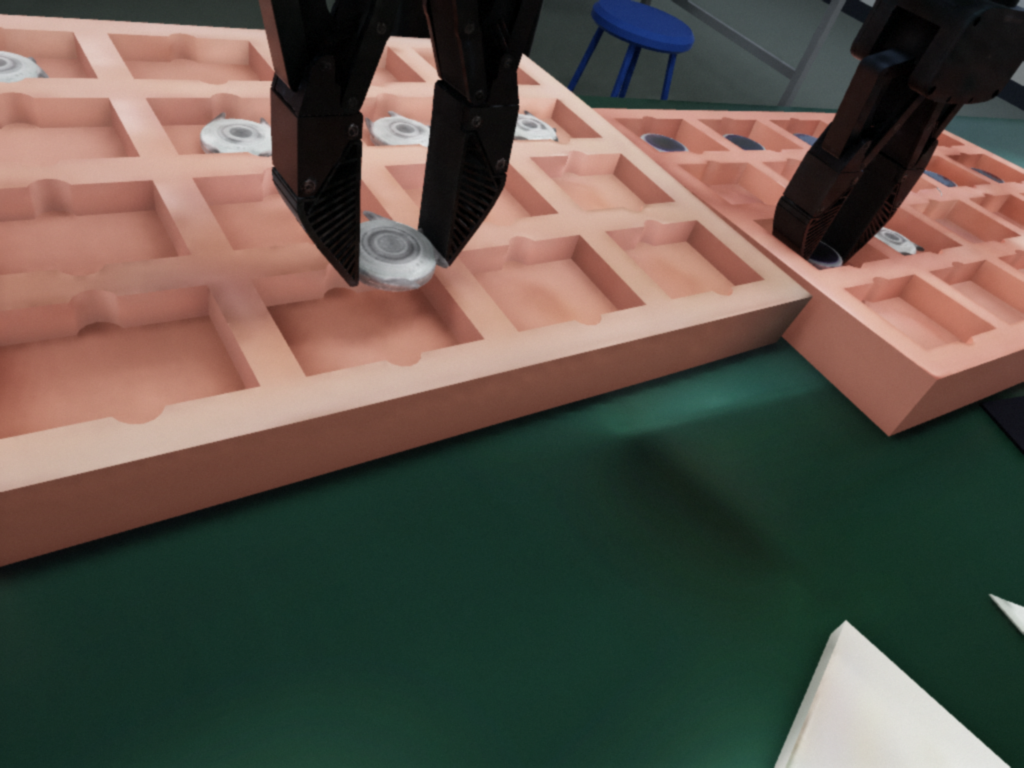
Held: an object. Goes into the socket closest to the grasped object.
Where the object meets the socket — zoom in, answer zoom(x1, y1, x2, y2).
zoom(40, 10, 520, 490)
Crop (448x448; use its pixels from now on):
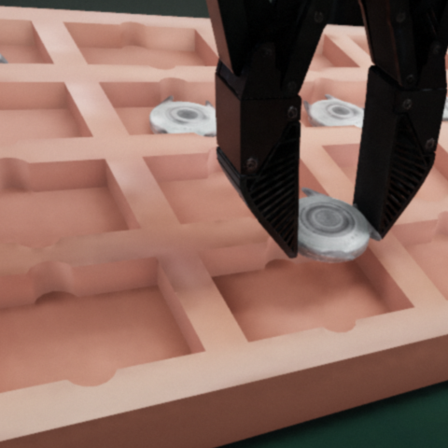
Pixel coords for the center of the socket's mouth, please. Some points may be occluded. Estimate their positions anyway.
(307, 280)
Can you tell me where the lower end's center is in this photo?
(324, 235)
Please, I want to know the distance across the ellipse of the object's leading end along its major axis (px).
89 px
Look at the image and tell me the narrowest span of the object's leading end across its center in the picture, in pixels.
55 px
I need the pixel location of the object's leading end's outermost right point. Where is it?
(367, 243)
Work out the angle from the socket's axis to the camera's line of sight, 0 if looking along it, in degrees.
51 degrees
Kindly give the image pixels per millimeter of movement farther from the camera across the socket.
1.4
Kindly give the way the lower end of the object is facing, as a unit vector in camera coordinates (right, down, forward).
[-0.26, 0.65, 0.72]
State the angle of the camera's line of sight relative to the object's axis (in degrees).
51 degrees
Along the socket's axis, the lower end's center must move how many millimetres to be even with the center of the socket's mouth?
9.7 mm
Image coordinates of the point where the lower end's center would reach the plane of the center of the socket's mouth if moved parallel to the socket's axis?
(322, 251)
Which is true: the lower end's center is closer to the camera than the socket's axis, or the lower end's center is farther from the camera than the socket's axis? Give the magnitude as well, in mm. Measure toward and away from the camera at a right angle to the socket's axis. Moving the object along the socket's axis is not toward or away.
Farther, 24.0 mm
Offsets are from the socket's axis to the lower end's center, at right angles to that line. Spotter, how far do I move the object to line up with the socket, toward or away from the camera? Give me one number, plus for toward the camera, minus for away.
+24.0 mm
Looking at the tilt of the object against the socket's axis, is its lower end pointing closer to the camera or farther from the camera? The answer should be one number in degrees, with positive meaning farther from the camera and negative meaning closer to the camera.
+4
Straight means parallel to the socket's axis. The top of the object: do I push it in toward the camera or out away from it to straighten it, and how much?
Out away from the camera, 4 degrees
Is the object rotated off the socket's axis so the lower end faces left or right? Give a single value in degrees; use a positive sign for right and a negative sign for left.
-1
